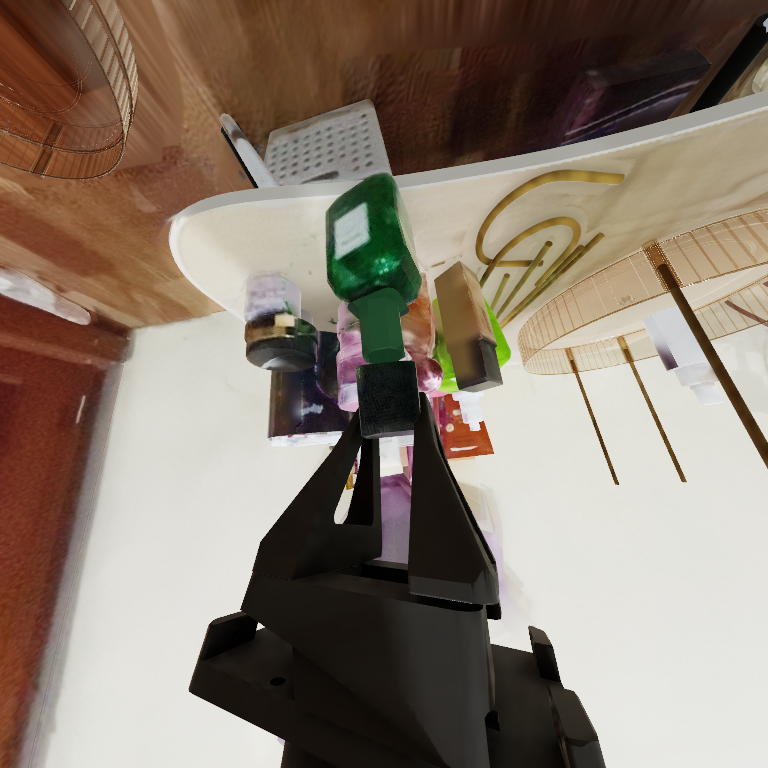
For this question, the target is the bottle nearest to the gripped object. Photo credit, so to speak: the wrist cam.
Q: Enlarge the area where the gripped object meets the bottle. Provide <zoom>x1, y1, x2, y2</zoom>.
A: <zoom>310, 310, 440, 440</zoom>
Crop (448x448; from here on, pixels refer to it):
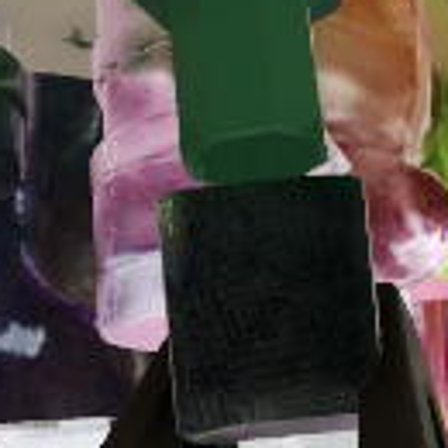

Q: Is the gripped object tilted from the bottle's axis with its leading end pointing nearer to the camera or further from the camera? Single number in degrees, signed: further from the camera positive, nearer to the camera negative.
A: +1

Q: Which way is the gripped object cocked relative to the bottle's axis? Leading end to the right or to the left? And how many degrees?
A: Right, 1°

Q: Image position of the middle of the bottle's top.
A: (256, 161)

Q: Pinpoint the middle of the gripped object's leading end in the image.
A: (263, 217)

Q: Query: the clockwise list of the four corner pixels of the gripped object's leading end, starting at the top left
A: (148, 192), (368, 169), (355, 237), (179, 255)

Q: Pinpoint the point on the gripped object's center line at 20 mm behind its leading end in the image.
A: (275, 345)

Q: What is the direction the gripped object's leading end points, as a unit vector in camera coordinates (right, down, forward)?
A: [-0.09, -0.95, 0.30]

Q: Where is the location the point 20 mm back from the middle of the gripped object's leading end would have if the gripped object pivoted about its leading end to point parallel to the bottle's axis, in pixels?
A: (277, 345)

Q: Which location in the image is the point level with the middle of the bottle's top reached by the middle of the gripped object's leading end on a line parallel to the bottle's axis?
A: (256, 160)
